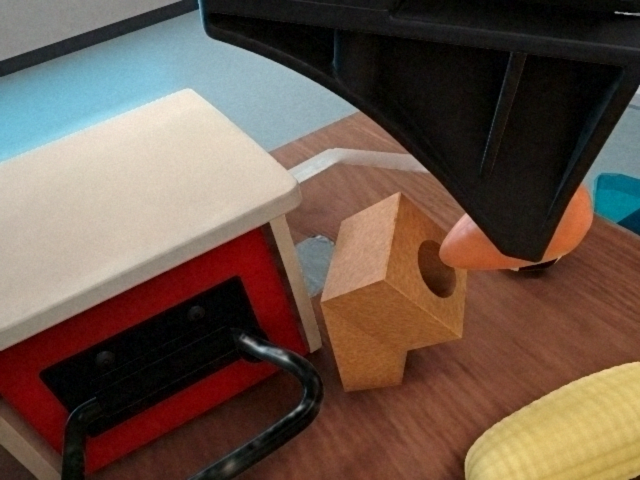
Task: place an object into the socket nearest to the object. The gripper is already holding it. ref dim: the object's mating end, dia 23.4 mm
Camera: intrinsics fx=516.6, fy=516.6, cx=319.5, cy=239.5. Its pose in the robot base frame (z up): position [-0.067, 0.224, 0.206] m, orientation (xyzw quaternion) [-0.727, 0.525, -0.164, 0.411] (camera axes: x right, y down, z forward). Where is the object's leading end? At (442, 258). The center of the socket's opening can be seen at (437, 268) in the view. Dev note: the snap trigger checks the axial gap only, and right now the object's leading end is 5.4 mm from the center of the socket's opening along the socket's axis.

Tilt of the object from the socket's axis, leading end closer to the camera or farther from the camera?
farther
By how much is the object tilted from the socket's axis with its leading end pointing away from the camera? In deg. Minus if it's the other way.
+2
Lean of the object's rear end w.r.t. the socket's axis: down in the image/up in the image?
up
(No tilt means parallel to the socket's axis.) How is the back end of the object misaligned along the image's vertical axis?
Tilted up
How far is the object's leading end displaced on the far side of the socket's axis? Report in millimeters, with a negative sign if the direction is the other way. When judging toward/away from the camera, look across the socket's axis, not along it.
-2.3
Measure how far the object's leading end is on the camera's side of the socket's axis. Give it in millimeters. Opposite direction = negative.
+2.3
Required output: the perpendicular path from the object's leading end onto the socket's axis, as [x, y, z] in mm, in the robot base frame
[0.2, -2.1, -3.3]
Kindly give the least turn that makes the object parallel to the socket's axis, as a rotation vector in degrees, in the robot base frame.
[4, 0, 0]
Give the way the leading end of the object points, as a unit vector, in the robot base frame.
[0.00, 0.80, -0.60]
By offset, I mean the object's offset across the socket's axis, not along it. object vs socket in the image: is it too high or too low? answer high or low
high
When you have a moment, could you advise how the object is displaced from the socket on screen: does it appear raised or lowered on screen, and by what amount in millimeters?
Raised, 3.2 mm
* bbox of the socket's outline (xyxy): [417, 239, 456, 298]
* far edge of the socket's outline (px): (452, 262)
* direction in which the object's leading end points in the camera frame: [-0.60, 0.37, 0.71]
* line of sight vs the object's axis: 56 degrees
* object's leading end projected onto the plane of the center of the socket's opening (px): (431, 262)
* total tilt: 4 degrees
